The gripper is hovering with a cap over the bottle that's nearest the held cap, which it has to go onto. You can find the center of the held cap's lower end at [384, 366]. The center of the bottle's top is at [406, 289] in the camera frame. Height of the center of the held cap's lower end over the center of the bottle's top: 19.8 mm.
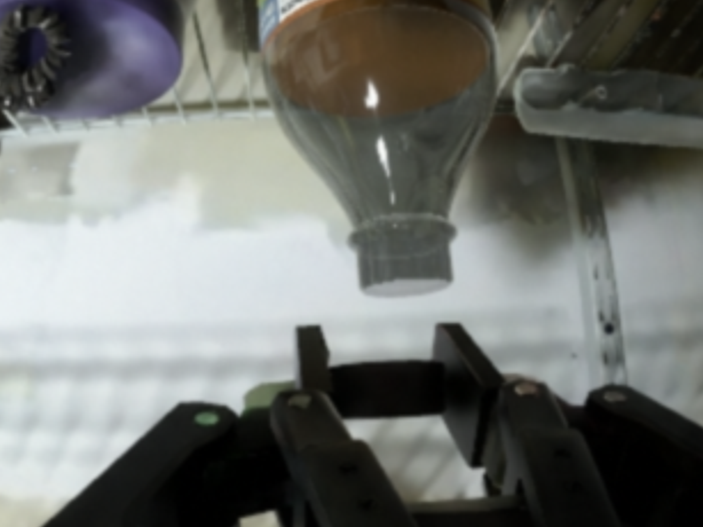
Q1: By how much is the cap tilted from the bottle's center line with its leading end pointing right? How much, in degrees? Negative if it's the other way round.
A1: 0.6
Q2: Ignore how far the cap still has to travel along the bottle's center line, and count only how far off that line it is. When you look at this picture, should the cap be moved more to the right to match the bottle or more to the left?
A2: right
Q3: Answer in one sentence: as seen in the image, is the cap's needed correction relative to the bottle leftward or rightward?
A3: Its needed correction is rightward.
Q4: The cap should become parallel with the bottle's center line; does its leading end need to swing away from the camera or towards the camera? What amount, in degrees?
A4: 0.6° towards
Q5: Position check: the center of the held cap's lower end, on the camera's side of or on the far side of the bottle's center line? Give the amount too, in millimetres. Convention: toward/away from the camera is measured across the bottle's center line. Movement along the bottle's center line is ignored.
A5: Can't tell exactly from this view: probably between 8 mm to the camera's side and 4 mm to the far side. I'd look again from closer, or from another side.
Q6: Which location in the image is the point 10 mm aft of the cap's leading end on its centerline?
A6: [386, 406]
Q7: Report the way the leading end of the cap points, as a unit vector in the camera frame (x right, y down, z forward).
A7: [-0.01, -0.97, 0.25]
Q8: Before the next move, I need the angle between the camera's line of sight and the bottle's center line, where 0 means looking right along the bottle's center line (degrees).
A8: 78.3
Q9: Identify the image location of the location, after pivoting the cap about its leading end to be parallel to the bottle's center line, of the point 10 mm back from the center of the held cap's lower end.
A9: [386, 406]
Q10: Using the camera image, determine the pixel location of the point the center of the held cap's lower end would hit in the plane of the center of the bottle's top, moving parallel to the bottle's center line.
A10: [380, 289]
